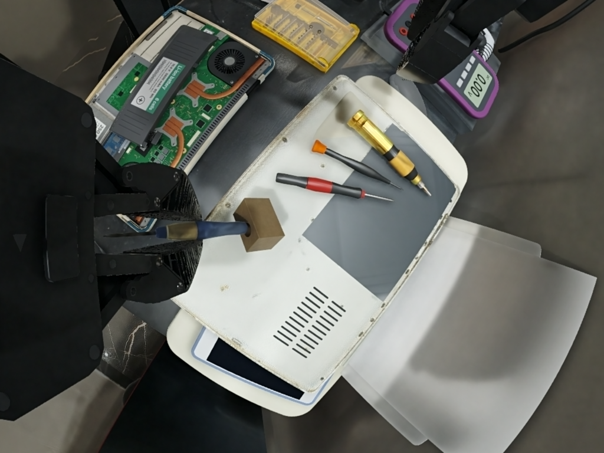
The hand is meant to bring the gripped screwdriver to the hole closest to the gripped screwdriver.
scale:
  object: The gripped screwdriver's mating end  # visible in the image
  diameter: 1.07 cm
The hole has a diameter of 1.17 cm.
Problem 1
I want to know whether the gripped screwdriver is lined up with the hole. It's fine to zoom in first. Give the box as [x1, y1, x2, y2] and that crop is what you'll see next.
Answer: [190, 170, 290, 270]
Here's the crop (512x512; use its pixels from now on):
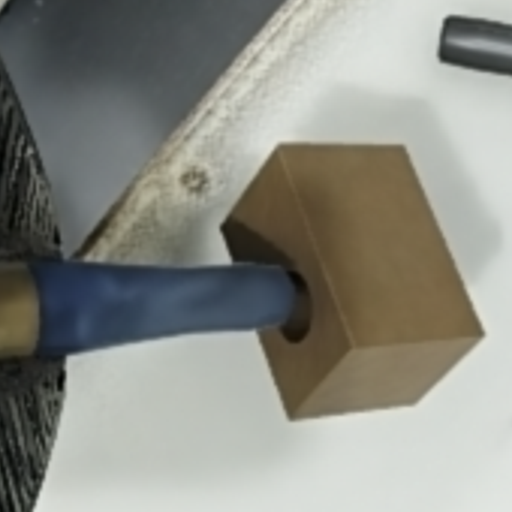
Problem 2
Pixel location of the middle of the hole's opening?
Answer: (292, 306)
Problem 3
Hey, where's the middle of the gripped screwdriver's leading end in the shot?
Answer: (289, 294)
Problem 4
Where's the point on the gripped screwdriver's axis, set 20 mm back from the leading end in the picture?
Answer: (175, 301)
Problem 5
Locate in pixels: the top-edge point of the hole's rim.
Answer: (289, 269)
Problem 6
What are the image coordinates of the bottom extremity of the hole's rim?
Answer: (295, 343)
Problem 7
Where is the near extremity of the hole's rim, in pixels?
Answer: (312, 305)
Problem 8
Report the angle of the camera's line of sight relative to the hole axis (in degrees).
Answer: 58
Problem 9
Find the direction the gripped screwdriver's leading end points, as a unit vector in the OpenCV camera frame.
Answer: [0.75, -0.05, 0.66]
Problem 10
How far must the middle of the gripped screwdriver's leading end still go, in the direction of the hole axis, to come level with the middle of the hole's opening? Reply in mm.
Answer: 2 mm
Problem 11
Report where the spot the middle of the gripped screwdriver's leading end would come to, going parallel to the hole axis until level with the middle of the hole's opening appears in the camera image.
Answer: (299, 293)
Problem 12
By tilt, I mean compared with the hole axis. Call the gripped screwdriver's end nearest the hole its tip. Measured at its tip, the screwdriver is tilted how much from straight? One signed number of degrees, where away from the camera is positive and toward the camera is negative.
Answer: -2°
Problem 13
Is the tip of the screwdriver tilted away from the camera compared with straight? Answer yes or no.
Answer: no
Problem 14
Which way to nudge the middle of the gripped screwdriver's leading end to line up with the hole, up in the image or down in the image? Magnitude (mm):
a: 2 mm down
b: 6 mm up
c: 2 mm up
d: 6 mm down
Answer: a
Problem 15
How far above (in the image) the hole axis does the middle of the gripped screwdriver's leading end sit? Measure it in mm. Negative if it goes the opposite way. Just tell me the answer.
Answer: 2
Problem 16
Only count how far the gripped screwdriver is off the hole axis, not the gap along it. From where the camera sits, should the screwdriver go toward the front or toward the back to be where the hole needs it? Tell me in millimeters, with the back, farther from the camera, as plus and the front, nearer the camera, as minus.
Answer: +2 mm
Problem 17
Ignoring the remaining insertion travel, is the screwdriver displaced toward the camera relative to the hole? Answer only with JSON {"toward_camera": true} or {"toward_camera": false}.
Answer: {"toward_camera": true}
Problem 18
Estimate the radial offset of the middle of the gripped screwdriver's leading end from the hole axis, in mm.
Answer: 3
